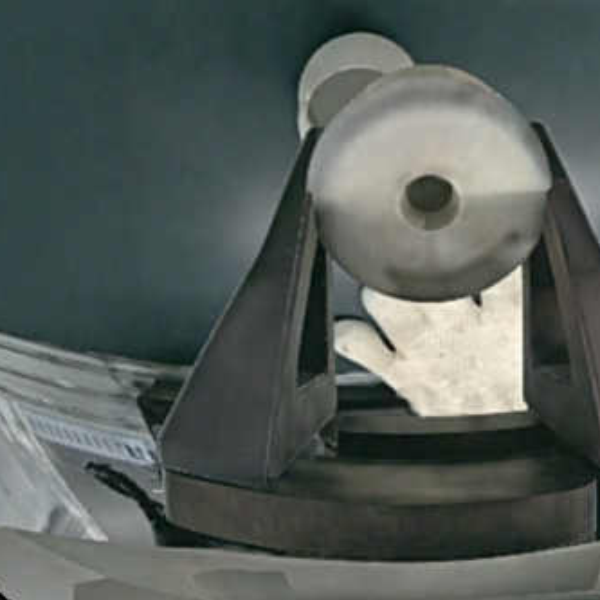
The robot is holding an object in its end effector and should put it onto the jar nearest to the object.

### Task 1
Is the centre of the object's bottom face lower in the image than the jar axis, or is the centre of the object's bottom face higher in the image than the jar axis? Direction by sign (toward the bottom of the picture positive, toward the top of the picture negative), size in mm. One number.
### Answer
-2.4
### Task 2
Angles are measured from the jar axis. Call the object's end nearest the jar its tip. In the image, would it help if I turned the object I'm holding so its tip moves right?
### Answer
No
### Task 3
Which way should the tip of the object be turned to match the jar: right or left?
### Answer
Left
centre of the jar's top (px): (360, 126)
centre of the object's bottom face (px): (428, 156)
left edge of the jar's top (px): (298, 127)
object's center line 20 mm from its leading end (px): (428, 178)
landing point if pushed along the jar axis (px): (409, 118)
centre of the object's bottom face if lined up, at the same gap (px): (360, 166)
